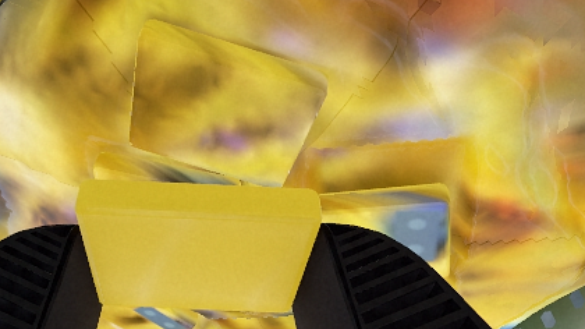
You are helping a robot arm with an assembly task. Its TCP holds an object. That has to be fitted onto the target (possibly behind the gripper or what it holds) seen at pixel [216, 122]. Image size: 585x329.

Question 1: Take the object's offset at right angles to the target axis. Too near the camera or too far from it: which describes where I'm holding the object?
Too far from it.

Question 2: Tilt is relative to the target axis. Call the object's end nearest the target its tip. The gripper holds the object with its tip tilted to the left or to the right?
The tip is tilted to the left.

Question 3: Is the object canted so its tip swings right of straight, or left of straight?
Left

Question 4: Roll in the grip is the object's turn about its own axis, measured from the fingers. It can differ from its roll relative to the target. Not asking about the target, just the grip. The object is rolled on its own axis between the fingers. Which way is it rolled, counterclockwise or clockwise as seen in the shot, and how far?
Clockwise, 2°

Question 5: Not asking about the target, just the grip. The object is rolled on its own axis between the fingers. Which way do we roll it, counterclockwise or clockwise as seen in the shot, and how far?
Counterclockwise, 2°

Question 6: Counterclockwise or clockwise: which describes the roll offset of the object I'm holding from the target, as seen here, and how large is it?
Counterclockwise, 9°.

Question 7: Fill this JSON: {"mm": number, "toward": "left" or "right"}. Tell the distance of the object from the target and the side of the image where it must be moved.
{"mm": 3.3, "toward": "left"}

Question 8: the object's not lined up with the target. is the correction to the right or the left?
to the left

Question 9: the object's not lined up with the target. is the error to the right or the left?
to the right
